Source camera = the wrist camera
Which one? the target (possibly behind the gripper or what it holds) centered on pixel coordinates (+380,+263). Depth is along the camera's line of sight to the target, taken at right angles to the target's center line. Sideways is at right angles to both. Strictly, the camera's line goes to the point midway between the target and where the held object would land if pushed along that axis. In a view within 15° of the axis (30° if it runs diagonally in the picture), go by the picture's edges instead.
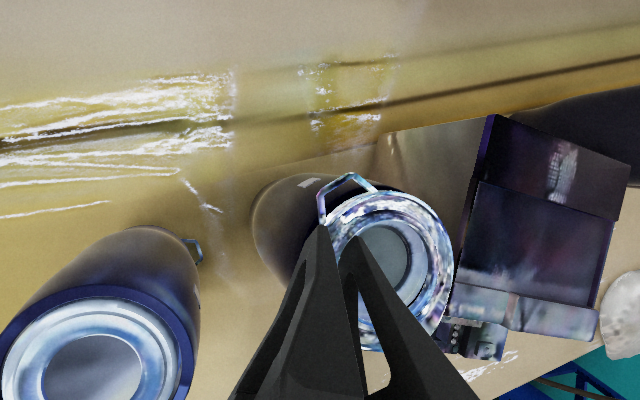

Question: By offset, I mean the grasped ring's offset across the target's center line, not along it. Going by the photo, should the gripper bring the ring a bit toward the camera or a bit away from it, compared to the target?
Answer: A bit away from the camera, 5.5 mm.
